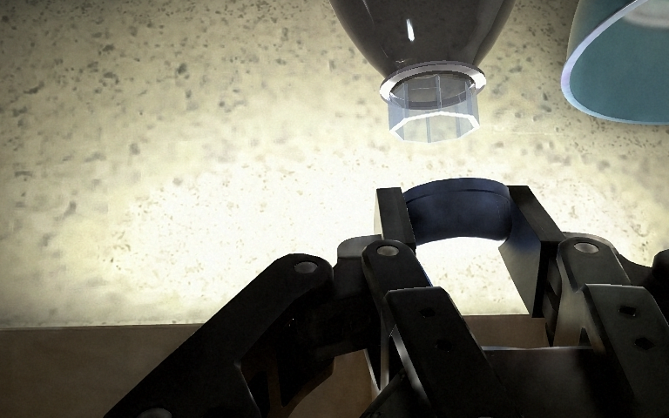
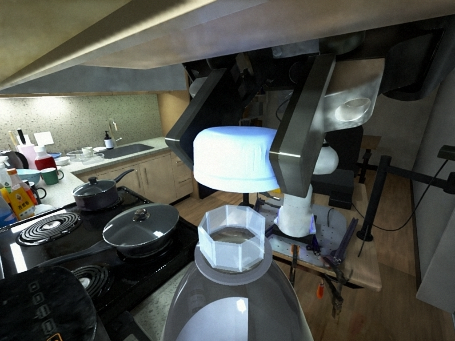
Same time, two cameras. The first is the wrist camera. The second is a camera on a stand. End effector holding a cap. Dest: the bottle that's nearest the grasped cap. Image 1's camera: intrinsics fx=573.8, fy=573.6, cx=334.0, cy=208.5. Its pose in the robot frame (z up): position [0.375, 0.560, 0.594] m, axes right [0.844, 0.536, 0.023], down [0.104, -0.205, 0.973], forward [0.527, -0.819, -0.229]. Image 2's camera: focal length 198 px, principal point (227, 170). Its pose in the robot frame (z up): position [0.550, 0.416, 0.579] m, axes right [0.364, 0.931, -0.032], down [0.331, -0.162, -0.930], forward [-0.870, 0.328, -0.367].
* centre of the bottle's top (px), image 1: (434, 129)
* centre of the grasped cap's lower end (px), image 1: (451, 196)
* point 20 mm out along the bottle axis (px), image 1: (438, 194)
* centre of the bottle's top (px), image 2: (232, 222)
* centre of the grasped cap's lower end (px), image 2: (240, 173)
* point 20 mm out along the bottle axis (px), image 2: (231, 175)
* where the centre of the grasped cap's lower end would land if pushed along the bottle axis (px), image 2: (241, 224)
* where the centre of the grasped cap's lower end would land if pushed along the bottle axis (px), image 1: (446, 128)

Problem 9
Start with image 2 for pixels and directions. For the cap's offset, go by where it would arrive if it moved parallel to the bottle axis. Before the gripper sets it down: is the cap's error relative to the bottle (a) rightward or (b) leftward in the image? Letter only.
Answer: a

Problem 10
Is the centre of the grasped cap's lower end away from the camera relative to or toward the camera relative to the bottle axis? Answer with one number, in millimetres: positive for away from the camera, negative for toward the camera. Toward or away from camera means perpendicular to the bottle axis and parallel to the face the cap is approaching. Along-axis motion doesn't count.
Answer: -1.2

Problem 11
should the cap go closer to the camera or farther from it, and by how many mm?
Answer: farther from the camera, 1.2 mm

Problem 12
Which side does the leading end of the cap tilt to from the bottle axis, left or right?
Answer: left

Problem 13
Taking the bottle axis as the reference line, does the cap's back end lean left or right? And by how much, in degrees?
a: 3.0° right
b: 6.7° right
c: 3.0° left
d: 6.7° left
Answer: a

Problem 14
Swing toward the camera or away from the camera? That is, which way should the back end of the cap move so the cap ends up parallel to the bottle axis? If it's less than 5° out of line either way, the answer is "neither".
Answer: neither

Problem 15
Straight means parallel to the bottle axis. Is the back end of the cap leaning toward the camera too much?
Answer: No
